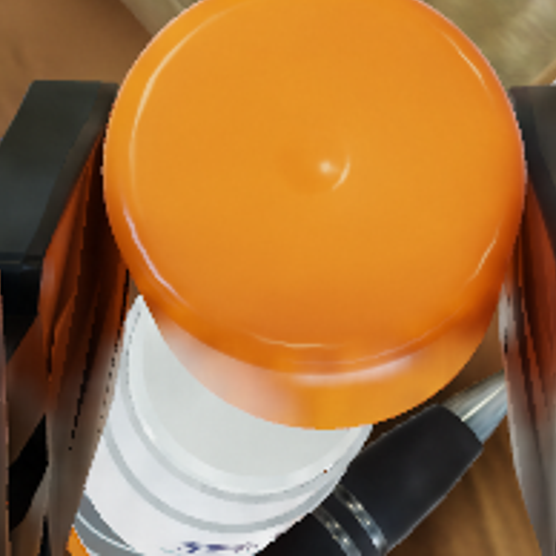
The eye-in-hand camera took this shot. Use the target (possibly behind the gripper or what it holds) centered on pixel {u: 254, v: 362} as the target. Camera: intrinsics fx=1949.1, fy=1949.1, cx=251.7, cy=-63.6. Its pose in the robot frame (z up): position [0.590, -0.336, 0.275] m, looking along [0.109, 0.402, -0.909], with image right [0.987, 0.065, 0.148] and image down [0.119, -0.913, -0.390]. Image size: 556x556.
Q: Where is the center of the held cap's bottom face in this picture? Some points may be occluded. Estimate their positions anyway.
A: (320, 247)
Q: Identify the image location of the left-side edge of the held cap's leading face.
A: (137, 248)
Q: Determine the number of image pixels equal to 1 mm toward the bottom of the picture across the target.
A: 11.0
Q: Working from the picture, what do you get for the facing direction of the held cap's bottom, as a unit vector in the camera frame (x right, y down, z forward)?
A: [0.03, 0.37, 0.93]
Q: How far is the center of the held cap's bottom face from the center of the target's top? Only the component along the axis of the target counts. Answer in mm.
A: Unclear from nearly end-on: roughly 25 to 45 mm. A look from the side would help.
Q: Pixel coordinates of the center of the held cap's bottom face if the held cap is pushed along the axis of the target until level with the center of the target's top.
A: (254, 337)
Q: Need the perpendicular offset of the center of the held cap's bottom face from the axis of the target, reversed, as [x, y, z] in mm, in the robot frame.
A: [0.1, -2.3, 0.0]
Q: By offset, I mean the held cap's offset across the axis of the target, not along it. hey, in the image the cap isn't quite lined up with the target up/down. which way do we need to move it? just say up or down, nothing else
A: down
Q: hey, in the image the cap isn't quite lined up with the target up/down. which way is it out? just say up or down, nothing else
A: up
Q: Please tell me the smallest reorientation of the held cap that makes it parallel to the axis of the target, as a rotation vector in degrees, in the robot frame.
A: [-2, 10, 0]
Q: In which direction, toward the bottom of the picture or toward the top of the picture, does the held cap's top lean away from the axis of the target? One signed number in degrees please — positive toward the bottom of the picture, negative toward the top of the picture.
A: 1.4
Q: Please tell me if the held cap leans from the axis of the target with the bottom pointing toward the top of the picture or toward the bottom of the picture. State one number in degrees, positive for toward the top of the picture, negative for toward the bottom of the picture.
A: 1.4
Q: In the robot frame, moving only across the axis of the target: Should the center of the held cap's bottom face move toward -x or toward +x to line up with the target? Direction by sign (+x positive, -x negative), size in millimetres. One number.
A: 0
